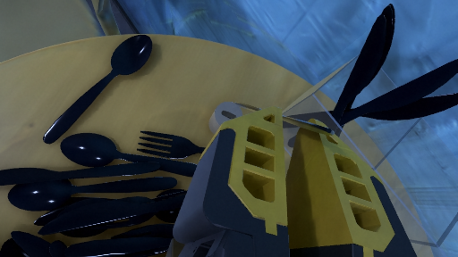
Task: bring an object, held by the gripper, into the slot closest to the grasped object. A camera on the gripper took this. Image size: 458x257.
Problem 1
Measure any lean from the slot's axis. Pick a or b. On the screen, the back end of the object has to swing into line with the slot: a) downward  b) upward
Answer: b
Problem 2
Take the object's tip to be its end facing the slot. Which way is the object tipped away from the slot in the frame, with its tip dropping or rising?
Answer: rising
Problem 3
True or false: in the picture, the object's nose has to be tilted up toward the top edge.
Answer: False
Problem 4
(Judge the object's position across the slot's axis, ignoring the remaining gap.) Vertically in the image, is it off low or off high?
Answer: High
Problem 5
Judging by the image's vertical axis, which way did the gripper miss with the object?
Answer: Up
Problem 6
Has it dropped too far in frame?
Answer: No
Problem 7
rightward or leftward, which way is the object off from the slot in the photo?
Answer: rightward
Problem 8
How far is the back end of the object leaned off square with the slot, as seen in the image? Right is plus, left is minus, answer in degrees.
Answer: -2°
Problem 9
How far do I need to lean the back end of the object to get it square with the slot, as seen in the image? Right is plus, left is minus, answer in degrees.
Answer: 2°
